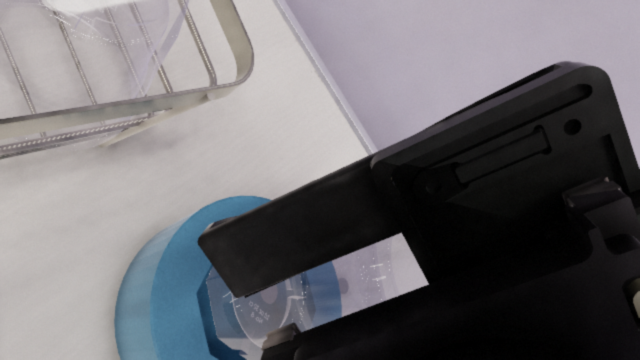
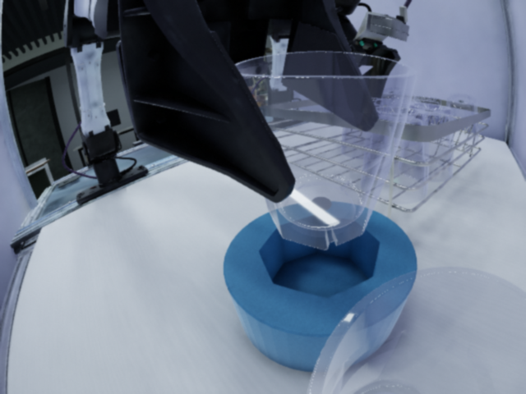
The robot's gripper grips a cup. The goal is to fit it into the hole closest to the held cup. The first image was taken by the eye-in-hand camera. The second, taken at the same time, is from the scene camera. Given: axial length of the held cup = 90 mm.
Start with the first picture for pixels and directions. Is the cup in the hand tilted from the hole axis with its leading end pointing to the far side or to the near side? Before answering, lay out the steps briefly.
If it were straight, the cup would be seen about 34° from end-on
It's seen about 47° from end-on
Its tail end leans 47 - 34 = 13° to the far side, so its leading end points to the near side
Answer: near side
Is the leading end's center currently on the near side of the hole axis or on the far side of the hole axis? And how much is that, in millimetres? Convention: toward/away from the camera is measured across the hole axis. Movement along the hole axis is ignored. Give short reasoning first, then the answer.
The first picture: leading end at [256, 292], hole at [261, 302]
The second picture: leading end at [319, 208], hole at [320, 247]
Let g be the gap along the axis, d the offset away from the first picture's camera, and s the offset downward in the first picture
s ≈ -5.4 mm
In the first picture it looks -1.9 mm out along the axis: 0.56 g + 0.83 d + 0.02 s = -1.9
In the second picture it looks 25.1 mm out along the axis: 0.76 g - 0.61 d - 0.23 s = 25.1
Solving: g = 19.2 mm, d = -15.1 mm
Answer: 15.1 mm to the near side
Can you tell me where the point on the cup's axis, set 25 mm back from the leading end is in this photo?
[295, 286]
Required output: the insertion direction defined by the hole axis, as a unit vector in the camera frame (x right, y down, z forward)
[-0.66, 0.30, 0.70]
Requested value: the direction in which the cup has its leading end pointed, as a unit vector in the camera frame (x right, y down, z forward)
[-0.81, 0.26, 0.52]
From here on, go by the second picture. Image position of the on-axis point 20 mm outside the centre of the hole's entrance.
[320, 221]
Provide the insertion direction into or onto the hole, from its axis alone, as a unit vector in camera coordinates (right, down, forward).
[0.14, 0.88, 0.45]
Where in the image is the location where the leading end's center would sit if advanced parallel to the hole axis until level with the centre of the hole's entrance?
[319, 232]
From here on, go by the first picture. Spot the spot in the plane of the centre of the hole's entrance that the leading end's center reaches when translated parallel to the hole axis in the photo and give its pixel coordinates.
[237, 296]
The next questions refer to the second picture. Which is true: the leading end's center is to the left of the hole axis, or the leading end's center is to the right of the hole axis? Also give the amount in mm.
0.4 mm left
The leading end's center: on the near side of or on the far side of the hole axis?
far side
